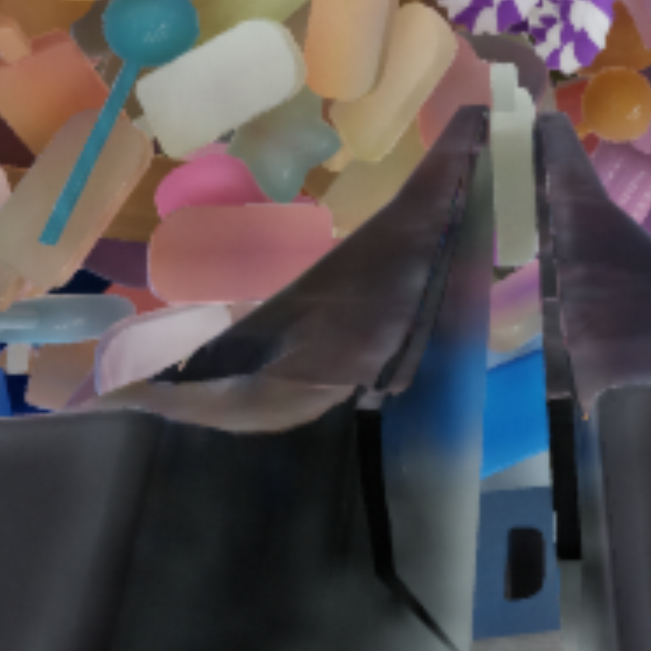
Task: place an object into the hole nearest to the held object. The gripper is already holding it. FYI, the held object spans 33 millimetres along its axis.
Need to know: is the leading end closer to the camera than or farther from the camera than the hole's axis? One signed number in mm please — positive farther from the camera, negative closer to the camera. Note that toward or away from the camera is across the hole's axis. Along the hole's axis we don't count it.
1.0
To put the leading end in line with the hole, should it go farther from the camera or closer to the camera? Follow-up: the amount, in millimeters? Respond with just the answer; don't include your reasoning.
1.0 mm closer
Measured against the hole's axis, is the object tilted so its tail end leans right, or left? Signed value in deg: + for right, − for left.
0.2
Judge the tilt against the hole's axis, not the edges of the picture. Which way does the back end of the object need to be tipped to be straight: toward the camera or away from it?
The back end needs to be tipped away from the camera.
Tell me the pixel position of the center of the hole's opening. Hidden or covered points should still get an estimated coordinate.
(525, 561)
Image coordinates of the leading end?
(518, 250)
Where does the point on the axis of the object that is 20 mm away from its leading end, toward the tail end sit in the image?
(513, 141)
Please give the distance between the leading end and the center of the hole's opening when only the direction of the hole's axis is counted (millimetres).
58.0
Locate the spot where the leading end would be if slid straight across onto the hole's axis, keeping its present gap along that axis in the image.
(508, 254)
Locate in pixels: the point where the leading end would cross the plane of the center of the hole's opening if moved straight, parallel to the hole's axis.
(534, 554)
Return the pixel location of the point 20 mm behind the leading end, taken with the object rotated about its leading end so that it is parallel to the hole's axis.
(512, 131)
